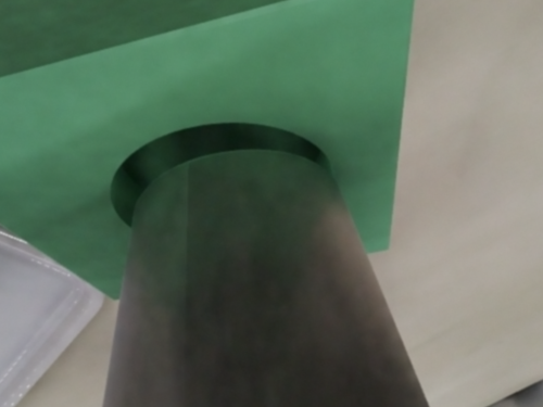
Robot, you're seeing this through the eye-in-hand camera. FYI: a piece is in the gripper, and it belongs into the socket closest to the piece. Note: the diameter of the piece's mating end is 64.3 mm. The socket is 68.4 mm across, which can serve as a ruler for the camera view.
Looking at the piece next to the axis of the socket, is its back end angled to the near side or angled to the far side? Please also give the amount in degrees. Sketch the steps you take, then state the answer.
Leading end at [238, 206]
30 mm back along its center line: [249, 306]
If it were straight, that would be at [247, 305]
The difference has a component of 1.7 px to the far side
At about 1.3 px/mm, that's 1.7 / 1.3 = 1.3 mm
Its back end leans asin(1.3 / 30) = 2° that way, so its leading end points to the near side
Answer: Far side, 2°

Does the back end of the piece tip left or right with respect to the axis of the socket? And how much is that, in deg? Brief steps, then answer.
Leading end at [238, 206]
30 mm back along its center line: [249, 306]
If it were straight, that would be at [247, 305]
The difference has a component of 2.2 px right
At about 3.83 px/mm, that's 2.2 / 3.83 = 0.6 mm
Its back end leans asin(0.6 / 30) = 1° that way, so its leading end points left
Answer: Right, 1°

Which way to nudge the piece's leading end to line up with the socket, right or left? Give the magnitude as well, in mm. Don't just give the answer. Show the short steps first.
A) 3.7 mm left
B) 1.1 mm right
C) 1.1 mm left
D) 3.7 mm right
Leading end at [238, 206], socket at [225, 199]
Gap along the axis ≈ 3.1 mm
Pushed straight in, it lands at [237, 198]
Its miss has a component of 12.0 px right
Scale that way ≈ 3.22 px/mm
Offset = 12.0 / 3.22 = 3.7 mm
Answer: A
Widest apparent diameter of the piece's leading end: 199 px
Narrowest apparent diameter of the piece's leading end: 100 px
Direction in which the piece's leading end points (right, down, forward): [-0.11, -0.80, 0.59]
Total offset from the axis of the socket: 3.7 mm
